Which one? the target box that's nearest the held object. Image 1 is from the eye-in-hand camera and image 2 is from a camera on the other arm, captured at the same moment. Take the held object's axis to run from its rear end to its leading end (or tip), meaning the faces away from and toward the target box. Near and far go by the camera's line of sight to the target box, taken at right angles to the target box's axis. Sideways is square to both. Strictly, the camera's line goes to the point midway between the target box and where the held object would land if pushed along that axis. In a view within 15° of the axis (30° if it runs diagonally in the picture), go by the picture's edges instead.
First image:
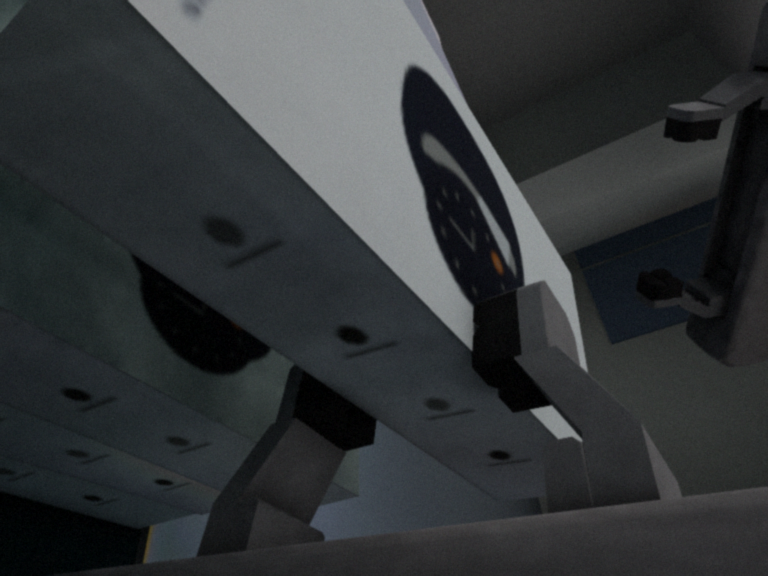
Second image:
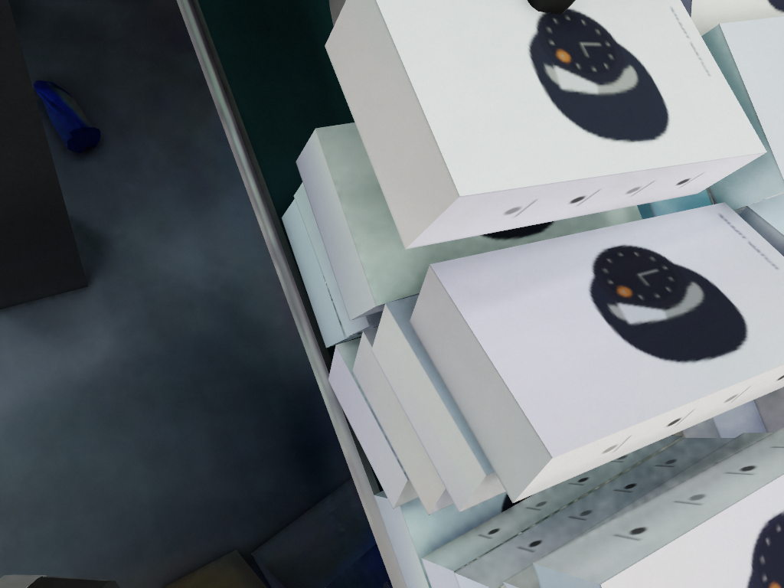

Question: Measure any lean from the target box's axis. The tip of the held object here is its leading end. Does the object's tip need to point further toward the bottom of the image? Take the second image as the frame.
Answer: No
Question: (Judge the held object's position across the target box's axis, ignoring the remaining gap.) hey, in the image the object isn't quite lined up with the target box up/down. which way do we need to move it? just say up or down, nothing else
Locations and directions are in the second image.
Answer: down
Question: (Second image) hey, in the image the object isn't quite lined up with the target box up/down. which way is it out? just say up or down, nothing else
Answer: up
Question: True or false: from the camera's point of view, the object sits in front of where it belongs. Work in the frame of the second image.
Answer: True
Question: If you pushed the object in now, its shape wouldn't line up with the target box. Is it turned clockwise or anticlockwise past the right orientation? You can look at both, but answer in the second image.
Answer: It's turned clockwise past it.
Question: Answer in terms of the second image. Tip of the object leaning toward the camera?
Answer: Yes
